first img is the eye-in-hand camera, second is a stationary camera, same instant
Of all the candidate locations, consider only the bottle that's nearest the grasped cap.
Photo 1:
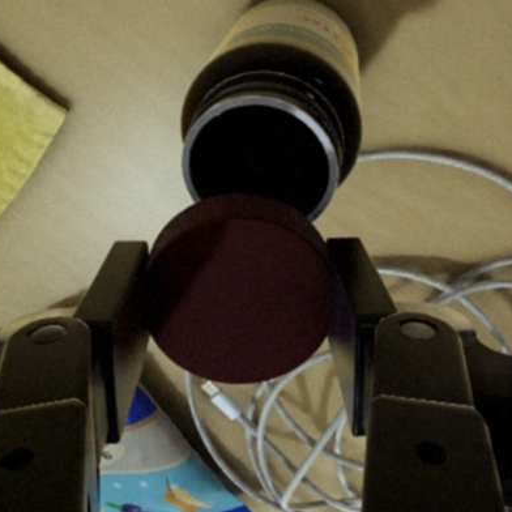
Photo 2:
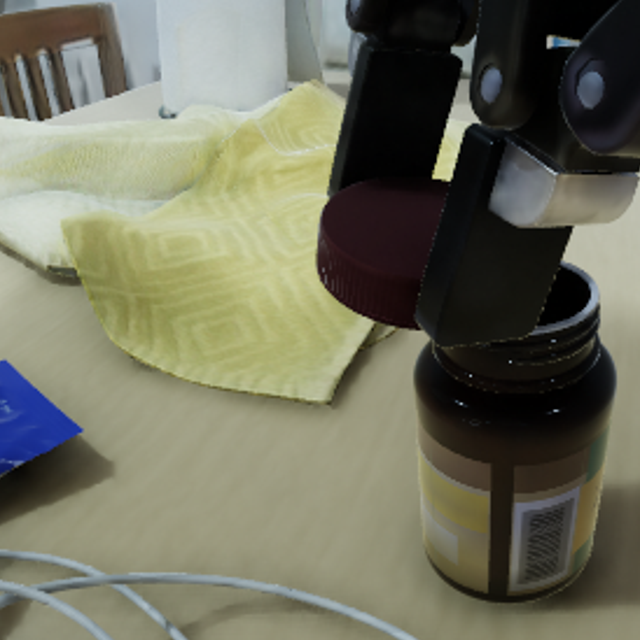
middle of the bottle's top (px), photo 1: x=257, y=171
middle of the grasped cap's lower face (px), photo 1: x=239, y=277
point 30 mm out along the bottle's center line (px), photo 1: x=235, y=248
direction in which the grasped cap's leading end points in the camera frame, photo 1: [-0.01, -0.32, 0.95]
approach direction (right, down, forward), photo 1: [0.14, -0.38, 0.91]
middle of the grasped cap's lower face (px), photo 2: x=419, y=267
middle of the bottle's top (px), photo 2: x=518, y=288
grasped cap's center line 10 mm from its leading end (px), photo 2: x=425, y=223
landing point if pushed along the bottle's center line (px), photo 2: x=421, y=308
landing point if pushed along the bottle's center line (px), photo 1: x=246, y=252
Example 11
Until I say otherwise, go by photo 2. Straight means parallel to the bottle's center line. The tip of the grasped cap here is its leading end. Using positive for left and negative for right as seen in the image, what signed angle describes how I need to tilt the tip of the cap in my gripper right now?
-8°
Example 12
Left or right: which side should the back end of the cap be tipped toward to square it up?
Left
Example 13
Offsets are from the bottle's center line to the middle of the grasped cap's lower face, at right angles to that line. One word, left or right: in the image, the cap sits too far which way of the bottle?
left
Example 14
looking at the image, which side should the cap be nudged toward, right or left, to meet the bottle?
right
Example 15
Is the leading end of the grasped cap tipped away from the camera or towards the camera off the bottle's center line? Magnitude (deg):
6° away
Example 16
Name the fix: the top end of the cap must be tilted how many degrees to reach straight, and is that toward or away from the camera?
6 degrees away from the camera
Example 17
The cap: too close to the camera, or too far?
Too close
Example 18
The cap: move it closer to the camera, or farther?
Farther
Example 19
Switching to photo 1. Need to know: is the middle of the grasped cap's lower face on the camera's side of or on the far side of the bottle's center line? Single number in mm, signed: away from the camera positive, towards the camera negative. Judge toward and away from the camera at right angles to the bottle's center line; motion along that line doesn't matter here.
22
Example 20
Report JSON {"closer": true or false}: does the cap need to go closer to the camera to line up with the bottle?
{"closer": true}
